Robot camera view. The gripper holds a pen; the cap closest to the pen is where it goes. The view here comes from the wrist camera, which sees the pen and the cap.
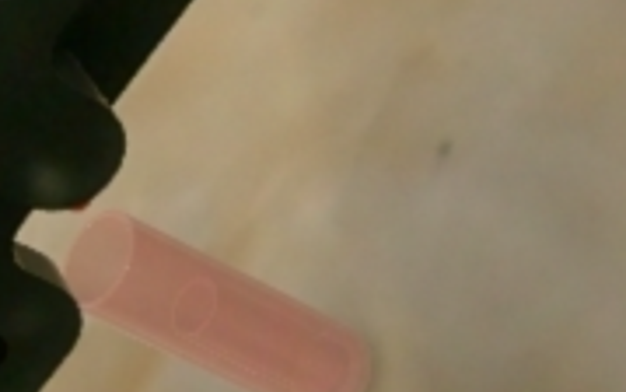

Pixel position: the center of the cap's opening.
[96, 258]

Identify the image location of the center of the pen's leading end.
[88, 205]

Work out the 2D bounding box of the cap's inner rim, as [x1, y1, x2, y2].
[65, 215, 129, 302]

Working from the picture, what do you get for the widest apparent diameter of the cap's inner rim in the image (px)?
93

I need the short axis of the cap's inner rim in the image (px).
53

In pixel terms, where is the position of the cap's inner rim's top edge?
[117, 217]

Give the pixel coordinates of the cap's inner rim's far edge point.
[73, 246]

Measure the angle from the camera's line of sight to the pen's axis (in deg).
56

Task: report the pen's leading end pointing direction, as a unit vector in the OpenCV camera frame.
[0.78, 0.39, 0.49]

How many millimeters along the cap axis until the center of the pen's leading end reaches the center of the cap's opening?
3.4 mm

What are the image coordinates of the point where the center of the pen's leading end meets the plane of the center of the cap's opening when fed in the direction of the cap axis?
[110, 216]

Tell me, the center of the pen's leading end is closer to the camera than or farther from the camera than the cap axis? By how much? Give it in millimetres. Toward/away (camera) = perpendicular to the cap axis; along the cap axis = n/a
1.4 mm farther

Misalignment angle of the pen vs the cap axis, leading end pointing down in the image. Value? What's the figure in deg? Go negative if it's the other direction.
0

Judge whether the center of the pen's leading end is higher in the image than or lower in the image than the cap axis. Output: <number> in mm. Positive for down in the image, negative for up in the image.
-5.1
